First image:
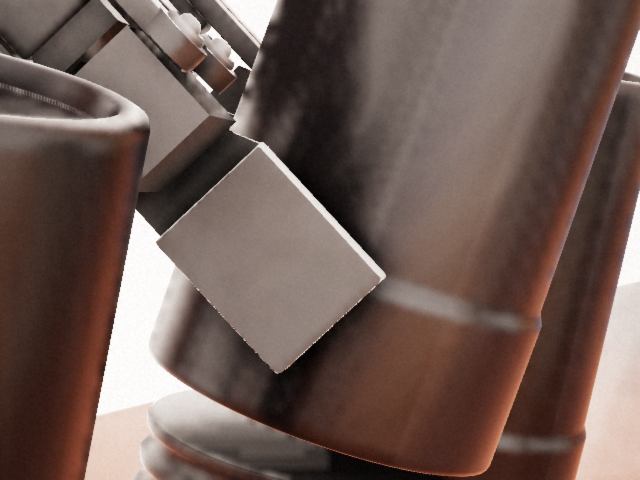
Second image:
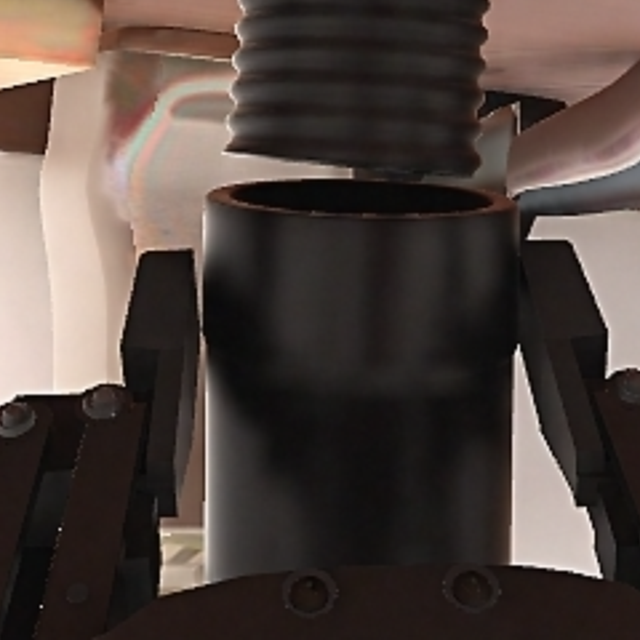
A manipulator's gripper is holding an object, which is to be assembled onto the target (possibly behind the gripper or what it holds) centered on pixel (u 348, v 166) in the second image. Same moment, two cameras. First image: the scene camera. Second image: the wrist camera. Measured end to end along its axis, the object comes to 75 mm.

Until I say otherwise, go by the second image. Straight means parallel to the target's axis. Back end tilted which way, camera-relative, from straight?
Away from the camera.
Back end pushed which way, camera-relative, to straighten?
Toward the camera.
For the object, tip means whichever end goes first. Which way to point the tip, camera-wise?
Away from the camera.
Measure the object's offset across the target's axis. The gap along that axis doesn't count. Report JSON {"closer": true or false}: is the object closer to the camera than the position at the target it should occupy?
{"closer": false}
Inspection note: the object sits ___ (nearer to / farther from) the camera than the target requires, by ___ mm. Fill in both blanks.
Farther from, 2 mm
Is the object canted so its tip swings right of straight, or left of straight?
Left
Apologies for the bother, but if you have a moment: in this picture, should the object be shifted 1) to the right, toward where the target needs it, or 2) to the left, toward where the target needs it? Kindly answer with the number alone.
2
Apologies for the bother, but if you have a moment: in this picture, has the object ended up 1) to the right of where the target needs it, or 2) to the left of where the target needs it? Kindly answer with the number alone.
1
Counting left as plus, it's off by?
-2 mm
